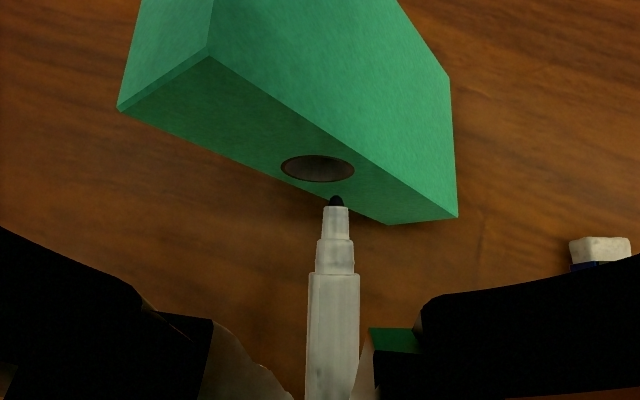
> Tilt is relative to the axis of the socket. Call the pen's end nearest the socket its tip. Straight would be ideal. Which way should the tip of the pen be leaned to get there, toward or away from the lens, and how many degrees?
Away from the lens, 8°

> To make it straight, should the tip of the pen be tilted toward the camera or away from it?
The tip should be tilted 8° away from the camera.

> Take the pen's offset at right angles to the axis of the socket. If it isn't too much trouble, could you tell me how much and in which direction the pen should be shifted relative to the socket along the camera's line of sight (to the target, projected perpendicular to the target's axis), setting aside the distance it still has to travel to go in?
3.3 mm toward the camera

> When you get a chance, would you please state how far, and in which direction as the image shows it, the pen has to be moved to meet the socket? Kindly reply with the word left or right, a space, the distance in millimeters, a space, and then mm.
left 3.8 mm

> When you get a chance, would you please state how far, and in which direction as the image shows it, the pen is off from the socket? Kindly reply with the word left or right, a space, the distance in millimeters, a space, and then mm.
right 3.8 mm
